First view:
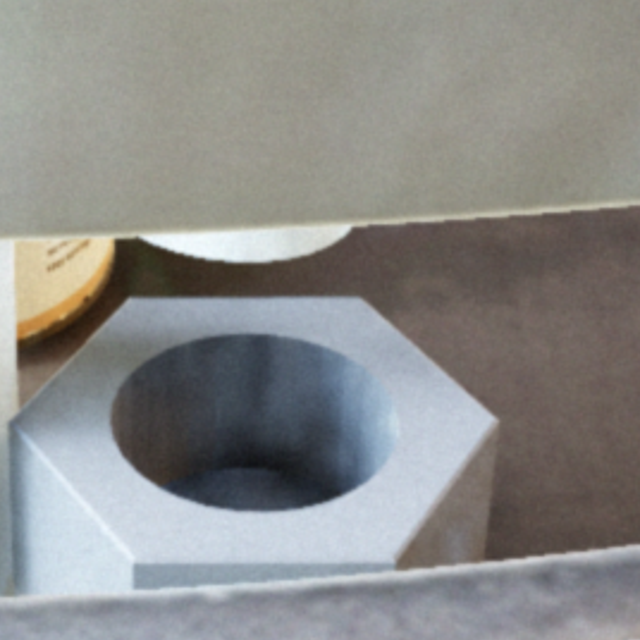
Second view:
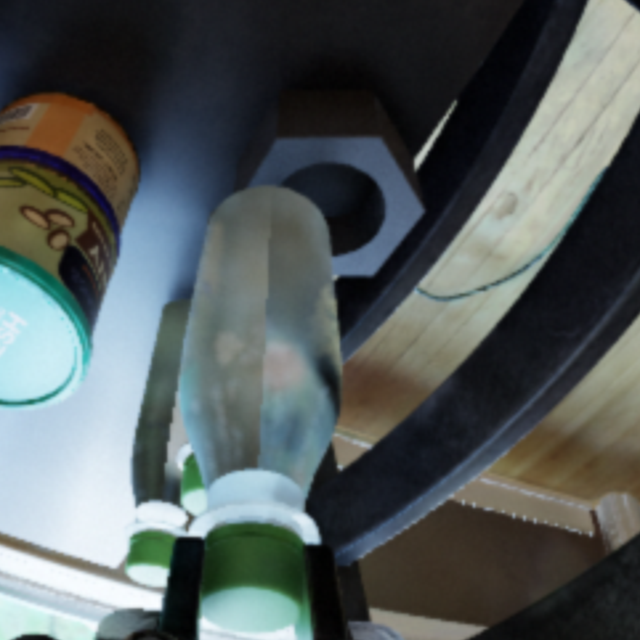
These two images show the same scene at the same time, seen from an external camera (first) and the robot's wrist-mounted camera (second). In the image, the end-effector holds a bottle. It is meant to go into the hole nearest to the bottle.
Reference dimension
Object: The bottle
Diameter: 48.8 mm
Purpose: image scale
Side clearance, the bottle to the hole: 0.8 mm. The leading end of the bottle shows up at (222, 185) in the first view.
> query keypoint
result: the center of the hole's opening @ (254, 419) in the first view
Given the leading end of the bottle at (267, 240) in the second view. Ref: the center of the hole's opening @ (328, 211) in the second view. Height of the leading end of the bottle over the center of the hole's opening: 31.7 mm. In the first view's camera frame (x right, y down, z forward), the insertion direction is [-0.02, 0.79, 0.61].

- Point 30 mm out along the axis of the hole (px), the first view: (260, 278)
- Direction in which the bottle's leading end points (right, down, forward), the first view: [-0.12, 0.81, 0.57]
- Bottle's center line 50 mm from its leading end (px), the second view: (264, 316)
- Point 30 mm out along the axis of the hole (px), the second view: (330, 253)
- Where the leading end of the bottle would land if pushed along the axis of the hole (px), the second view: (270, 196)
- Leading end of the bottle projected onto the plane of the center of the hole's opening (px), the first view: (218, 331)
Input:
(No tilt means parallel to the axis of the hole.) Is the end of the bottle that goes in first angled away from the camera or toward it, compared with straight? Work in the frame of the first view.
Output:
toward
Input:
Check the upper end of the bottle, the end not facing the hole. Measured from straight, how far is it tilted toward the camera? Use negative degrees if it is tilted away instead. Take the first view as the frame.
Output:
-2.5°
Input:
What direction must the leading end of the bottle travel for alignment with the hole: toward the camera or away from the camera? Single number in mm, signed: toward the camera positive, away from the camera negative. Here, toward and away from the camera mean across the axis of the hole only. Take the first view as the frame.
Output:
25.4
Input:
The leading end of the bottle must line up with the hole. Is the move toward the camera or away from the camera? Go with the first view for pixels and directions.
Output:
Toward
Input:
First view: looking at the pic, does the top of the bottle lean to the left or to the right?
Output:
right
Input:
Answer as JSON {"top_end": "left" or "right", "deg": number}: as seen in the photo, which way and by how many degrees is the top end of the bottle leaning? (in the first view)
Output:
{"top_end": "right", "deg": 5.7}
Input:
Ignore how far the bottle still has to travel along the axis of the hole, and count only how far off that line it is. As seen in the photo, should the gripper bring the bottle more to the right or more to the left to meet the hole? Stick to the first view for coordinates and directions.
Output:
It should bring it more to the right.
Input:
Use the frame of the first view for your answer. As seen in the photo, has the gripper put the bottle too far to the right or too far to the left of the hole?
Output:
It has put it too far to the left.
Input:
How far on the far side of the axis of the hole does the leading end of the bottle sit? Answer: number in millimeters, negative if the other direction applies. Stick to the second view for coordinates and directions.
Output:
-7.7
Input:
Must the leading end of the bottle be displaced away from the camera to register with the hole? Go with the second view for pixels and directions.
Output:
Yes
